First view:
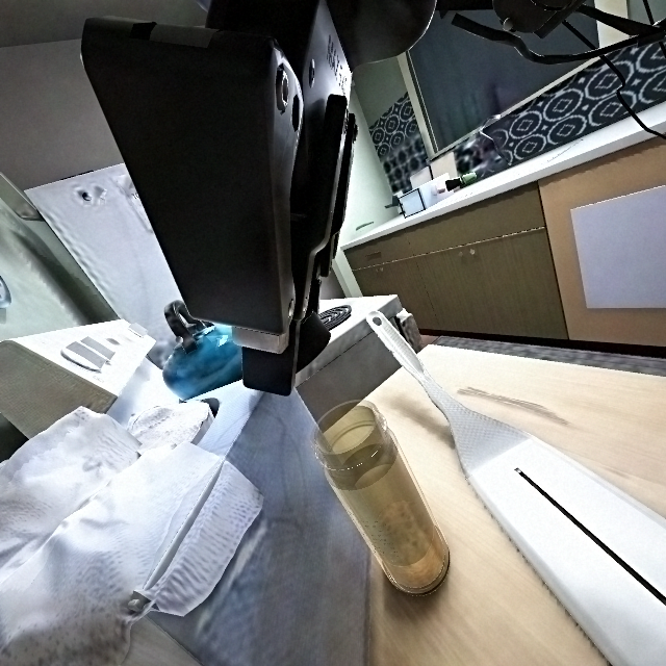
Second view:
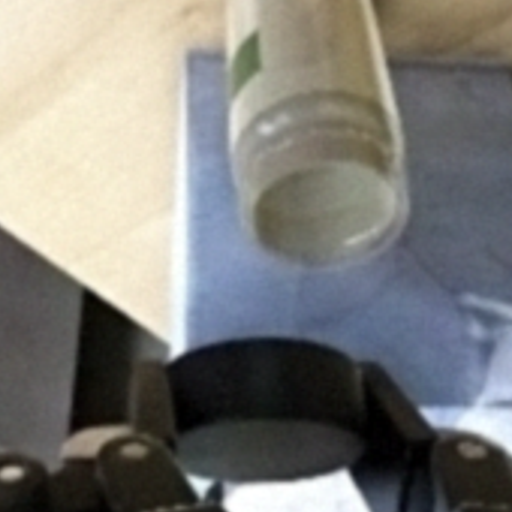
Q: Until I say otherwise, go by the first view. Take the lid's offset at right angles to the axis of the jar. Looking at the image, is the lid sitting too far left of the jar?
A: Yes
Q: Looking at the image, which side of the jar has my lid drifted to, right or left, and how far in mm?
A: Left, 3.7 mm
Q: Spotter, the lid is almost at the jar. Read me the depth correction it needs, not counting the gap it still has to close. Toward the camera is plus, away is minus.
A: +18.4 mm
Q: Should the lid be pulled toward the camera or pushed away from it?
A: pulled
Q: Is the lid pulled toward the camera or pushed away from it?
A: pushed
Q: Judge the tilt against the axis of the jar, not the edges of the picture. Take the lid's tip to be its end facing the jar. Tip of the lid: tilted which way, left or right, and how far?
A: 8° to the right
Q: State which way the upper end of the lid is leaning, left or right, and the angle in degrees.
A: Left, 8 degrees
